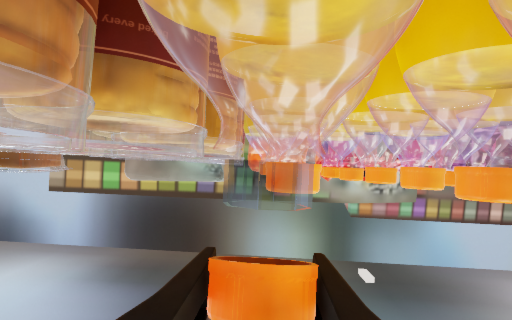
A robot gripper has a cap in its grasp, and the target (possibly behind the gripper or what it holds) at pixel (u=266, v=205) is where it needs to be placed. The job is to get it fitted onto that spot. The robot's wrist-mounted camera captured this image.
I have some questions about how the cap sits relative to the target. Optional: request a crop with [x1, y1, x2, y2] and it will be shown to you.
[170, 110, 380, 320]
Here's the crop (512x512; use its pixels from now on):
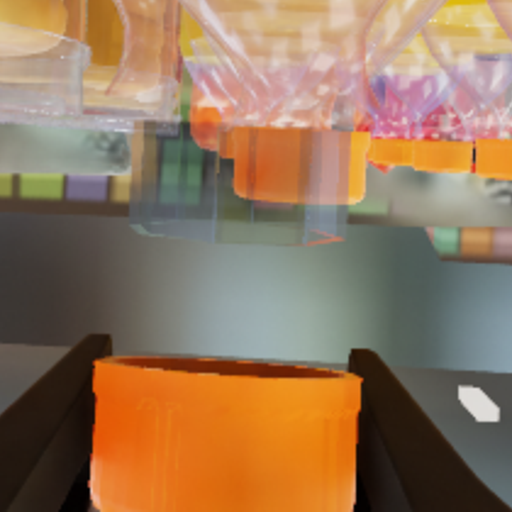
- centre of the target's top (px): [234, 231]
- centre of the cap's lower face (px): [228, 367]
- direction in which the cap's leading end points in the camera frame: [0.06, -0.98, 0.21]
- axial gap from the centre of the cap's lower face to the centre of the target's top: 16.0 mm
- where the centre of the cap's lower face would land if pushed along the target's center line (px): [234, 232]
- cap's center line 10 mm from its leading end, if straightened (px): [224, 452]

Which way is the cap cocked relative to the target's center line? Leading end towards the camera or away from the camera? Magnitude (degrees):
11° away

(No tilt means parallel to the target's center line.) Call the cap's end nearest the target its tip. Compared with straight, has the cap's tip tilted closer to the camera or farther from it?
Farther from the camera.

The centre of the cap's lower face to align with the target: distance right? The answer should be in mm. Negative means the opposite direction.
0.0

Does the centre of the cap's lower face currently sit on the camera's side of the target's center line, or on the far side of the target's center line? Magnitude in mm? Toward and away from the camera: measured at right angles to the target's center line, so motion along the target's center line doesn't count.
Can't tell exactly from this view: somewhere between 9.0 mm to the camera's side and 3.0 mm to the far side. A closer look or another angle would help.
